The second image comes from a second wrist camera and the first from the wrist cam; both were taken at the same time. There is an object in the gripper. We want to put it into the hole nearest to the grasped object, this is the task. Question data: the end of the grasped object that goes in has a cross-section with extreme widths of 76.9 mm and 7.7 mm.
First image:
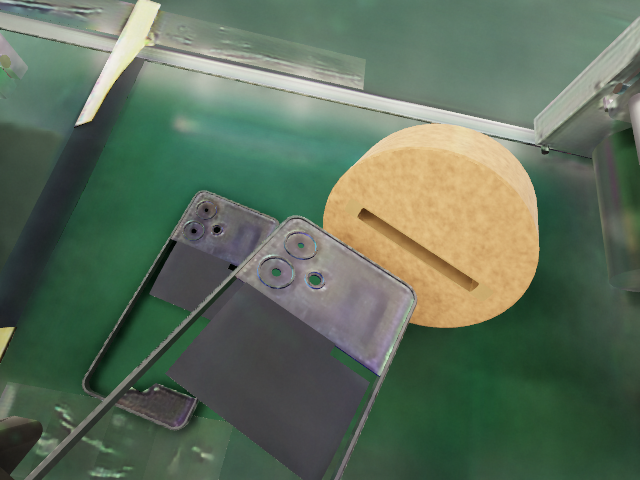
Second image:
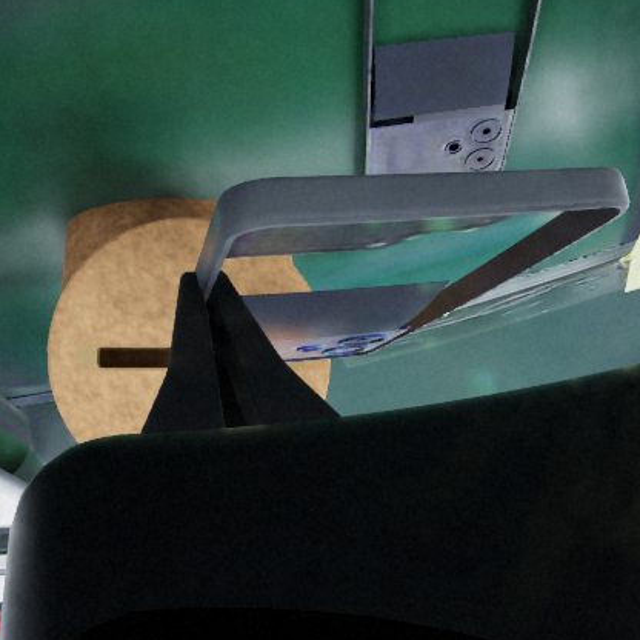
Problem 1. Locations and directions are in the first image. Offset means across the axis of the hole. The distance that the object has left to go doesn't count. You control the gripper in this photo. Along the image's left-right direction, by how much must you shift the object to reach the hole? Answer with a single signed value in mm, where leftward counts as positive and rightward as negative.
-27.8 mm
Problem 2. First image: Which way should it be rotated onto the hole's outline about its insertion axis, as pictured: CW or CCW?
CW
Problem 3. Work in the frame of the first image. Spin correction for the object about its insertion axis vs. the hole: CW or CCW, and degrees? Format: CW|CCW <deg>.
CW 2
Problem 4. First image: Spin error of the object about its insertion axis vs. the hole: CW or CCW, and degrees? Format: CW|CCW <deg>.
CCW 2
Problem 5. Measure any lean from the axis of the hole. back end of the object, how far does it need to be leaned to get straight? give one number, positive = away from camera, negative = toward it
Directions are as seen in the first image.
-9°
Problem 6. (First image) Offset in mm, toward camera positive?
3.1 mm
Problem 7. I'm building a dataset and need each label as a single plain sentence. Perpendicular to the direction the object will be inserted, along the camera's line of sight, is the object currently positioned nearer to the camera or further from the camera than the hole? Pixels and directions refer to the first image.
It is positioned nearer to the camera.
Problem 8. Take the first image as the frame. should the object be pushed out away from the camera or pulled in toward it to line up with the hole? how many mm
pushed out away from the camera, 3.1 mm
